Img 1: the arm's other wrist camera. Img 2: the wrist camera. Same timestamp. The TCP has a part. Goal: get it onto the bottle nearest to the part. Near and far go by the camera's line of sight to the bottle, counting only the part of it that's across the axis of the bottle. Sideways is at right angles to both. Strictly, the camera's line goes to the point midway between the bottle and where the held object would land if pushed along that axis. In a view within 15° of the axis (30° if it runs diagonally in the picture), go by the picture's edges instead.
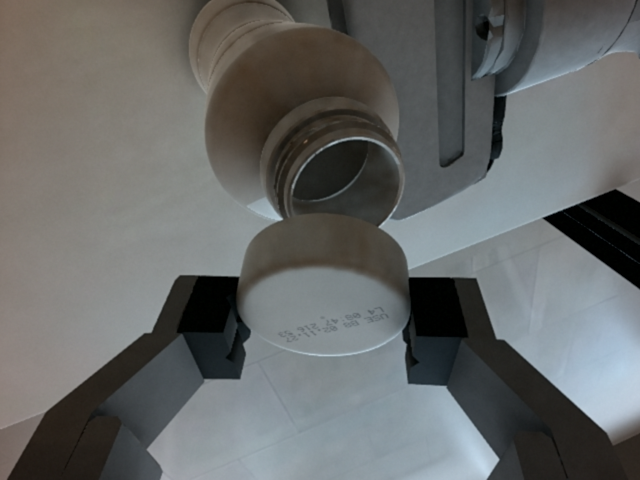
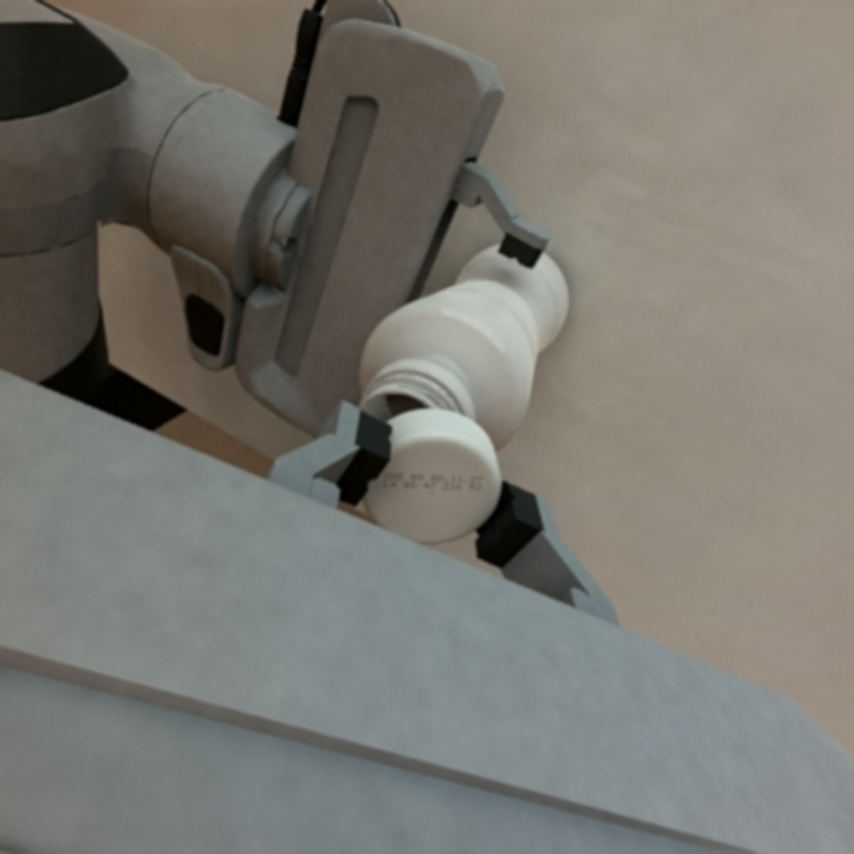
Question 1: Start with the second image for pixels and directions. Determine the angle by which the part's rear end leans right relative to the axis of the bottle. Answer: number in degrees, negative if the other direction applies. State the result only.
21
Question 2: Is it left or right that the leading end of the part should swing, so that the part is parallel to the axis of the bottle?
Right
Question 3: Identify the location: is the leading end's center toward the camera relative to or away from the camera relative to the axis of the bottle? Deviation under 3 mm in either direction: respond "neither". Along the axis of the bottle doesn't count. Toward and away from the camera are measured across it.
Toward
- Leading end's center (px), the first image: (325, 270)
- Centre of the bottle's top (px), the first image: (348, 194)
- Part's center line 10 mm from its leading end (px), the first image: (323, 306)
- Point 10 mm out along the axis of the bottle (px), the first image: (362, 214)
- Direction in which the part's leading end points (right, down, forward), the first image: [0.06, -0.73, 0.68]
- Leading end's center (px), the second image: (428, 466)
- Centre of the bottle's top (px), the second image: (401, 436)
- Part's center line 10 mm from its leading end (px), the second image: (430, 487)
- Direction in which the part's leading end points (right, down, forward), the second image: [-0.06, -0.52, 0.86]
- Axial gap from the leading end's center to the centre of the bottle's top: 1.61 cm
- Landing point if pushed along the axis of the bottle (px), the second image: (445, 440)
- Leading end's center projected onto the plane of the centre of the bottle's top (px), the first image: (307, 233)
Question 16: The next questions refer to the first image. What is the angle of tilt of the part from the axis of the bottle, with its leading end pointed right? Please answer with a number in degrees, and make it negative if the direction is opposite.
23
